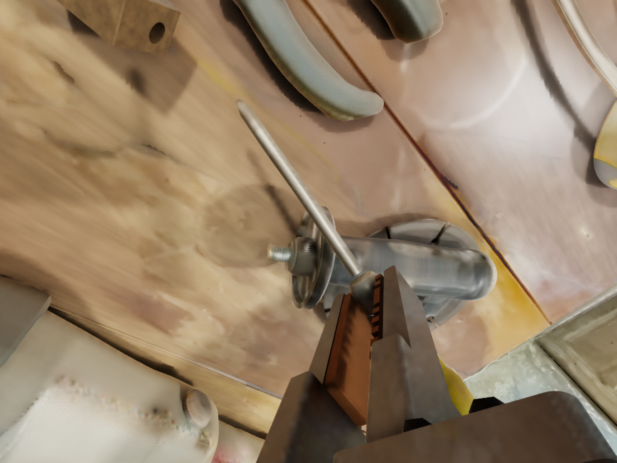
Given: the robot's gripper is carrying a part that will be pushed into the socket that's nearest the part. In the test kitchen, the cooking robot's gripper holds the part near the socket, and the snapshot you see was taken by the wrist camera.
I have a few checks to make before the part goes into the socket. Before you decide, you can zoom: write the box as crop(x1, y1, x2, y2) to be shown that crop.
crop(90, 0, 330, 240)
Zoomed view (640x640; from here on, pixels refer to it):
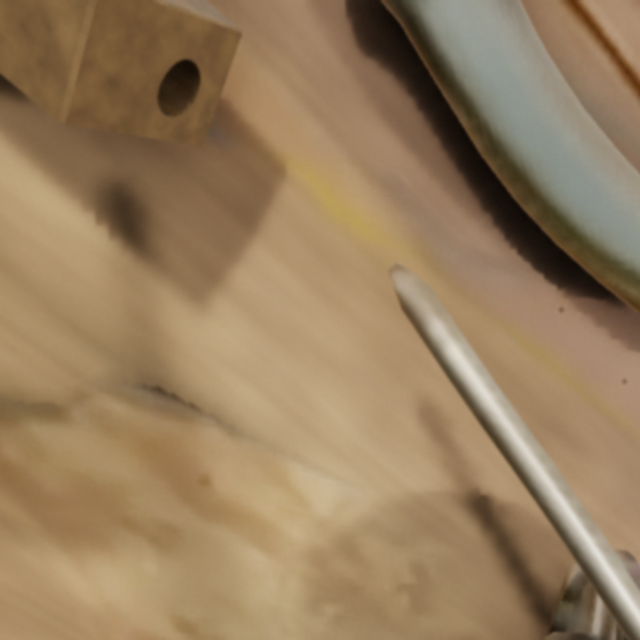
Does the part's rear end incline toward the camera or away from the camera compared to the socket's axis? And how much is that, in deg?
toward, 4 degrees
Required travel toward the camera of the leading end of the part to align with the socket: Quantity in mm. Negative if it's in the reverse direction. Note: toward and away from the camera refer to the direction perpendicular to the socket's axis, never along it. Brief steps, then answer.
Leading end at (393, 266), socket at (179, 88)
Gap along the axis ≈ 32.9 mm
Pushed straight in, it lands at (189, 96)
Its miss has a component of 12.9 px away from the camera
Scale that way ≈ 6.08 px/mm
Offset = 12.9 / 6.08 = 2.1 mm
Answer: 2.1
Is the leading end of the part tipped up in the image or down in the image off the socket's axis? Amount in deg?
up, 16 degrees
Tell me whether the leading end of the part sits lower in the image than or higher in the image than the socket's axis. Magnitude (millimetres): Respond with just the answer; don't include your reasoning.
0.0 mm
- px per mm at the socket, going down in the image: 8.4
